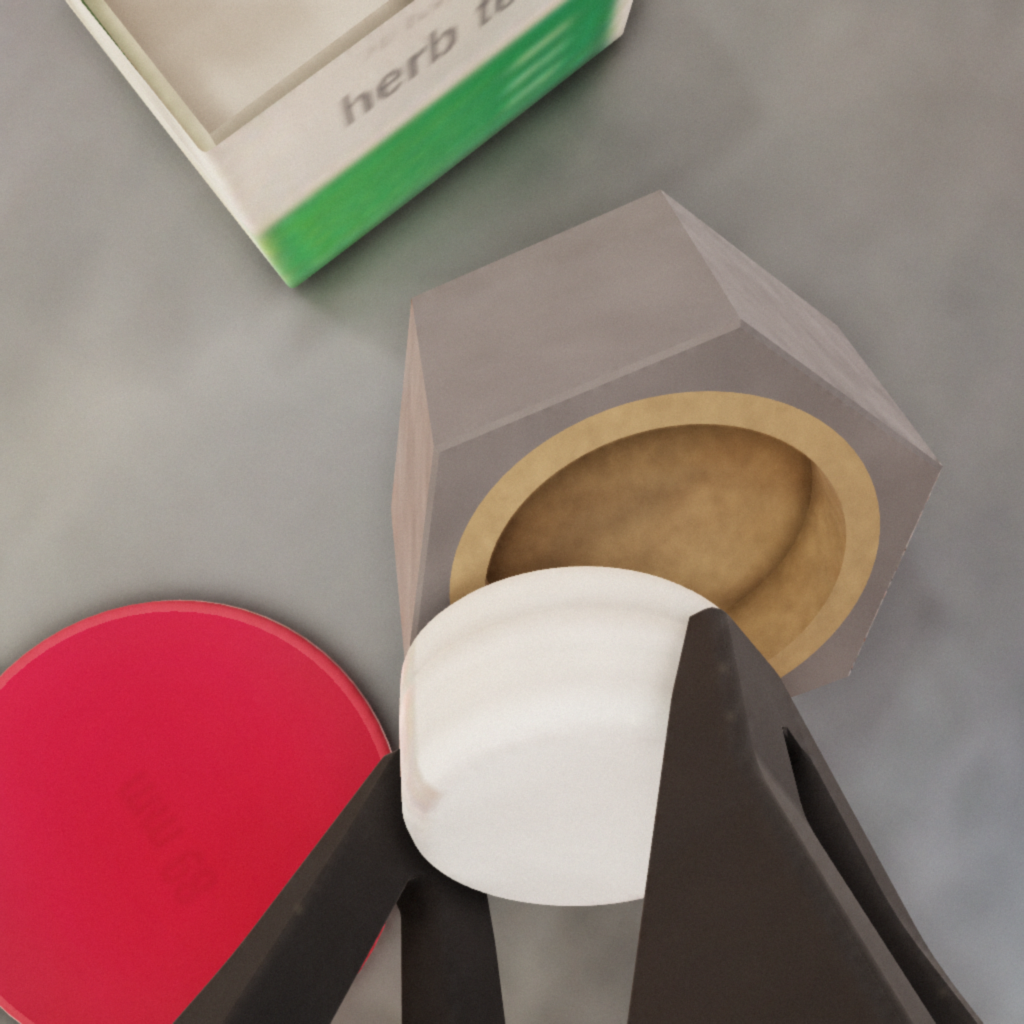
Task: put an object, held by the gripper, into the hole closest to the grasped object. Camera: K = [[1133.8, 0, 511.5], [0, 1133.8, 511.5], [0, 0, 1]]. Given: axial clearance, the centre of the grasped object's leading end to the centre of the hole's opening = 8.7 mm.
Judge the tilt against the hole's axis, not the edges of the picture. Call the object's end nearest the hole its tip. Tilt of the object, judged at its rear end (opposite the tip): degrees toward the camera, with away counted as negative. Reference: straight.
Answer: -4°
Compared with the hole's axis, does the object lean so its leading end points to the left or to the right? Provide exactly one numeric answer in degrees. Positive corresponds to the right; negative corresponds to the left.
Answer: +8
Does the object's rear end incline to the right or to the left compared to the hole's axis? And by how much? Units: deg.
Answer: 8° left
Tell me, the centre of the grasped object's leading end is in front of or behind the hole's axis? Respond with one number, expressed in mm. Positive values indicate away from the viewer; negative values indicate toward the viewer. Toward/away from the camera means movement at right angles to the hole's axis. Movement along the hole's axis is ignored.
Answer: +3.2
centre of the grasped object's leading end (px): (574, 677)
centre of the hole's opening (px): (667, 577)
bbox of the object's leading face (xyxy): [401, 559, 748, 773]
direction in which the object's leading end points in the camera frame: [-0.02, -0.70, 0.72]
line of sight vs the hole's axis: 44°
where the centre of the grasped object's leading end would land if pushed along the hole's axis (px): (562, 628)
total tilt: 9°
